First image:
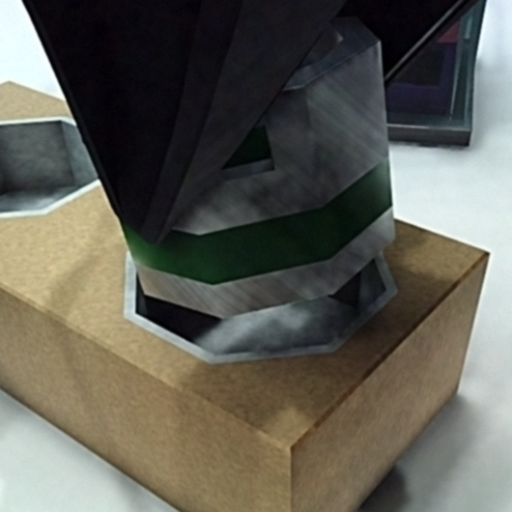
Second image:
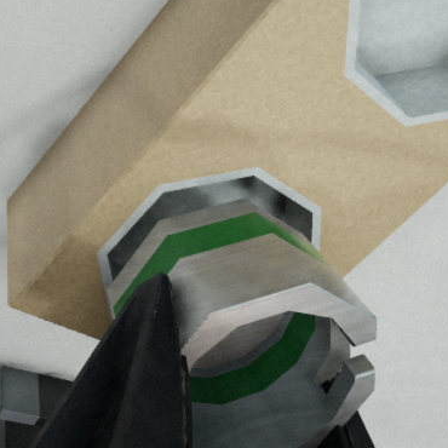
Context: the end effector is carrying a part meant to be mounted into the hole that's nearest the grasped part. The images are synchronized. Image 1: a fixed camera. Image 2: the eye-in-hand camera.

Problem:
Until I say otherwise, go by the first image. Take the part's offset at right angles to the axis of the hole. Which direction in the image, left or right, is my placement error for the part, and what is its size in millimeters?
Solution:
Right, 1 mm
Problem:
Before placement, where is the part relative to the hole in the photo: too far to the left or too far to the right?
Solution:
It's too far to the right.
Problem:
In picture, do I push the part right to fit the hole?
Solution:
No
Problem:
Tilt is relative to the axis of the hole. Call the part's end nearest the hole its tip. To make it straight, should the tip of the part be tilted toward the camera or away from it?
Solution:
The tip should be tilted 5° away from the camera.
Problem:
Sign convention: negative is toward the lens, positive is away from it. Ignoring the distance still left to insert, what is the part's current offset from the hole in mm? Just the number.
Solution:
-2
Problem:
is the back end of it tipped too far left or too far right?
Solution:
left
